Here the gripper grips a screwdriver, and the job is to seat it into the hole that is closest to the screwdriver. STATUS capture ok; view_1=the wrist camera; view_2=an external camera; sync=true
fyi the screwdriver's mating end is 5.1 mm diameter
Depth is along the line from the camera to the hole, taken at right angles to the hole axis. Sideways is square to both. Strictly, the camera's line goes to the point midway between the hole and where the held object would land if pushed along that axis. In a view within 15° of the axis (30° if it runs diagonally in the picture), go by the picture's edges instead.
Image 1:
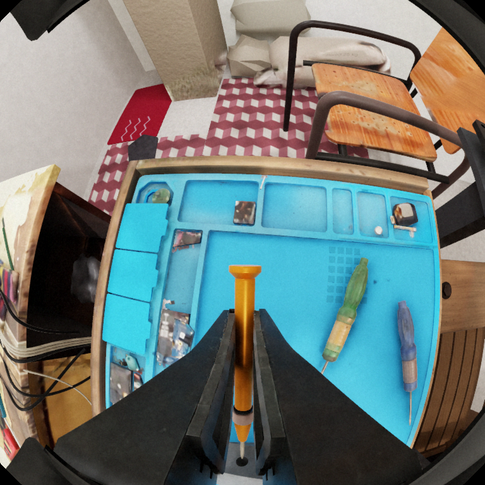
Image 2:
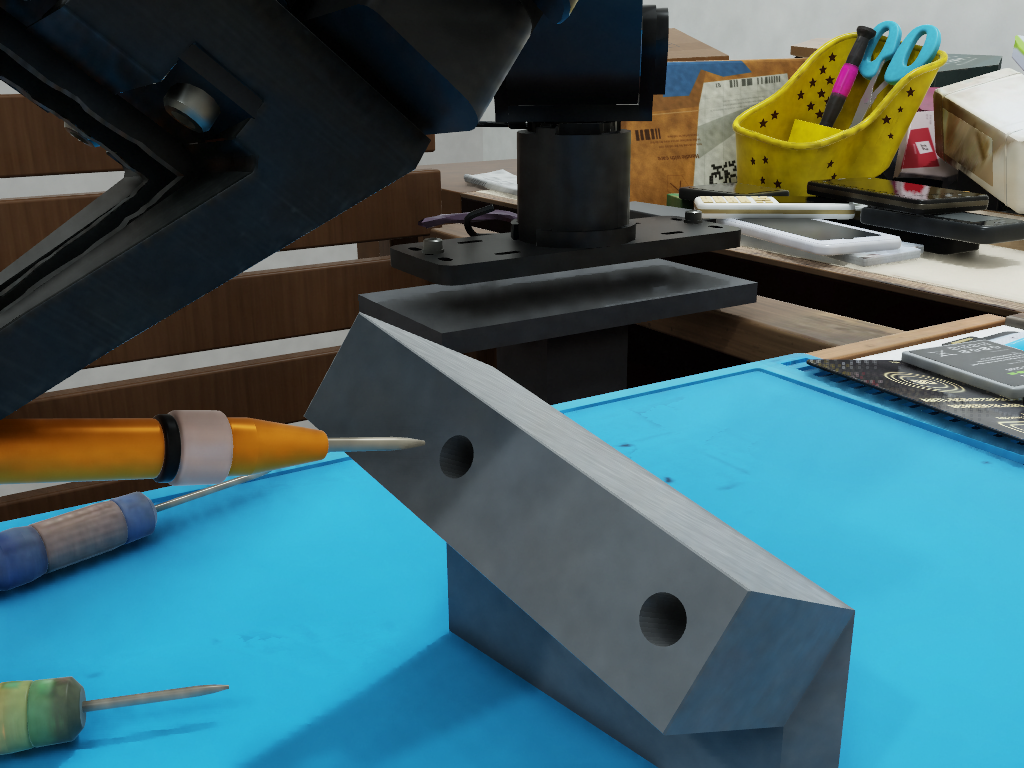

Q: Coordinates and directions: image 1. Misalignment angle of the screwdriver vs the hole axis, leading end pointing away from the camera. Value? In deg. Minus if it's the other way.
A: -7.3
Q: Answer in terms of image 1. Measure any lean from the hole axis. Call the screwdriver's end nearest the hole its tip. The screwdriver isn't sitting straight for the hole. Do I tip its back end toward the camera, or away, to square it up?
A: Toward
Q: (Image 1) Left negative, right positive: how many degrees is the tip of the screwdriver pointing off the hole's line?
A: -18.3°
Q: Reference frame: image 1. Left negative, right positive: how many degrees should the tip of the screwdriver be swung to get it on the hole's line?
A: 18.3°
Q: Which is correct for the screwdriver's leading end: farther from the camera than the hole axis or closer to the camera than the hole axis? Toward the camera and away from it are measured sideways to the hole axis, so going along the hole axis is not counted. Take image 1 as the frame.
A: closer
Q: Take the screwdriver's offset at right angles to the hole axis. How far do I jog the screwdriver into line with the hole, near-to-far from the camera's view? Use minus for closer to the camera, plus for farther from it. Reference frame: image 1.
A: +1.3 mm
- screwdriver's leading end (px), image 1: (242,458)
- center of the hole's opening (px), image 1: (242,461)
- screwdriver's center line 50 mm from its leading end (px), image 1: (243,395)
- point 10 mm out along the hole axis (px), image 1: (238,455)
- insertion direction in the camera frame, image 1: [0.22, 0.96, 0.20]
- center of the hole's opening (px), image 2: (456,456)
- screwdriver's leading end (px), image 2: (423,443)
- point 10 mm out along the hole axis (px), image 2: (416,445)
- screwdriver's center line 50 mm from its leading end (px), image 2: (102,449)
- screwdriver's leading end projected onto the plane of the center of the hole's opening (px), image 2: (450,450)
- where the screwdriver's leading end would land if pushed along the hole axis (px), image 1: (244,462)
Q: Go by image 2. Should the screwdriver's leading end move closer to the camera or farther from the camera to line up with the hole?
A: closer
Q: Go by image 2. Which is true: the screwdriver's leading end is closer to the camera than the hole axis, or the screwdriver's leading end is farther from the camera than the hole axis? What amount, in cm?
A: farther, 0.16 cm
